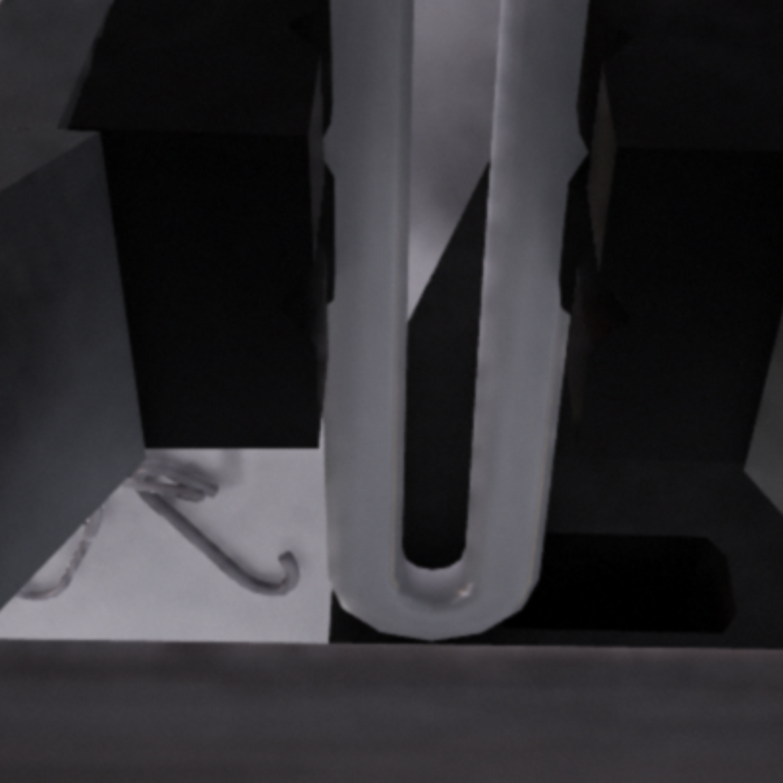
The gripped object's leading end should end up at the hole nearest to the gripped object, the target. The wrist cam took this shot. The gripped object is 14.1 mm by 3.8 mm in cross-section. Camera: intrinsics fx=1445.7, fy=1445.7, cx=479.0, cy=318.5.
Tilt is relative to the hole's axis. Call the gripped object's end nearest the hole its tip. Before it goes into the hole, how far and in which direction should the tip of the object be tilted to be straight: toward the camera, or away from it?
2.2° away from the camera
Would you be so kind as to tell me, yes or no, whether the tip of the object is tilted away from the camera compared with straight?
No
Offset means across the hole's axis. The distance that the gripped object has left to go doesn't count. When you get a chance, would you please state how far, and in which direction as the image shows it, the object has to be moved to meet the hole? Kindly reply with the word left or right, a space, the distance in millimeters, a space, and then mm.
right 12 mm
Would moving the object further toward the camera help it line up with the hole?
No
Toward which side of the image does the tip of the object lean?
Right
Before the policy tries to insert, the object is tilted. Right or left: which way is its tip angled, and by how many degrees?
Right, 2.0 degrees
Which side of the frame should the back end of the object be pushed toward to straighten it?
Right
